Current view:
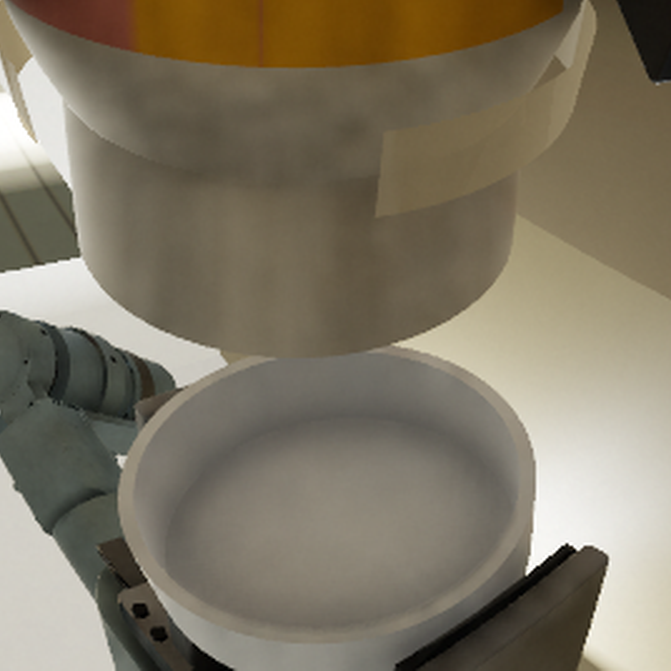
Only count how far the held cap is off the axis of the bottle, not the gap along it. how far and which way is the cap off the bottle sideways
3 mm right
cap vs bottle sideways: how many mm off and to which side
3 mm, right
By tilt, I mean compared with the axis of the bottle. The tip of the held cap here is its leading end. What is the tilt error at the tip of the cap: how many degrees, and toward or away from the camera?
4.7° toward the camera
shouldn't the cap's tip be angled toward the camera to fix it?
no
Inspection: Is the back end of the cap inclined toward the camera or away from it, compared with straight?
The back end is inclined 4.7° away from the camera.
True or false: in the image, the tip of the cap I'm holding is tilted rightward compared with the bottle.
False
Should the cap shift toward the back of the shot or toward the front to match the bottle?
Toward the back
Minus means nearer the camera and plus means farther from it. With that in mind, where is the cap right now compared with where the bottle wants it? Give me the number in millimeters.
-4 mm
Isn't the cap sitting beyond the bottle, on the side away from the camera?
No
